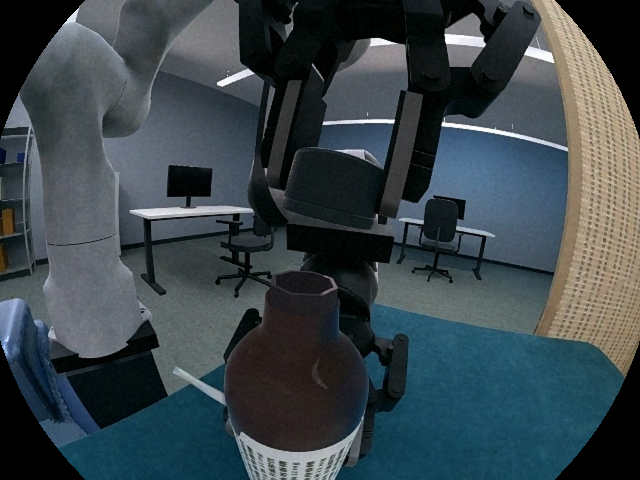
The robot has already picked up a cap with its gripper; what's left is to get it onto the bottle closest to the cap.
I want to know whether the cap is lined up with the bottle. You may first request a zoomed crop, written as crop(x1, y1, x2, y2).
crop(230, 160, 440, 370)
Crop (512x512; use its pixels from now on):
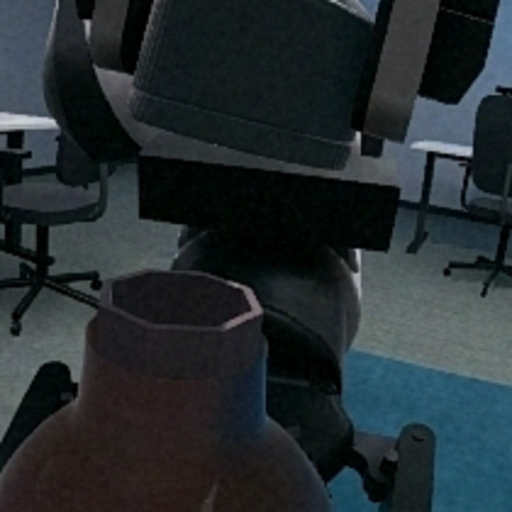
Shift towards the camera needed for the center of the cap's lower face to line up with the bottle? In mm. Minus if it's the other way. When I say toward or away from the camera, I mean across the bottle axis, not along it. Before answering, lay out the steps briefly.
Leading end at [236, 140], bottle at [178, 295]
Gap along the axis ≈ 23.2 mm
Pushed straight on, it lands at [220, 305]
Its miss has a component of 5.6 px nearer to the camera
Scale that way ≈ 2.58 px/mm
Offset = 5.6 / 2.58 = 2.2 mm
Answer: -2.2
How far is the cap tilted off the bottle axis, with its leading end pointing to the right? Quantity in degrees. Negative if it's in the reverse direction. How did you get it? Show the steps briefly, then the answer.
Leading end at [236, 140]
10 mm back along its center line: [254, 66]
If it were straight, that would be at [243, 64]
The difference has a component of 11.9 px to the right
At about 7.67 px/mm, that's 11.9 / 7.67 = 1.6 mm
Its tail end leans asin(1.6 / 10) = 9° that way, so its leading end points to the left
Answer: -9
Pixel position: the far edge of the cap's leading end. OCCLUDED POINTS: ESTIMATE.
[233, 131]
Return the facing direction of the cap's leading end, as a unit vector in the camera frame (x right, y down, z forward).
[-0.24, 0.95, 0.18]
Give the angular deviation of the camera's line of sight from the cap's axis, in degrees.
85°
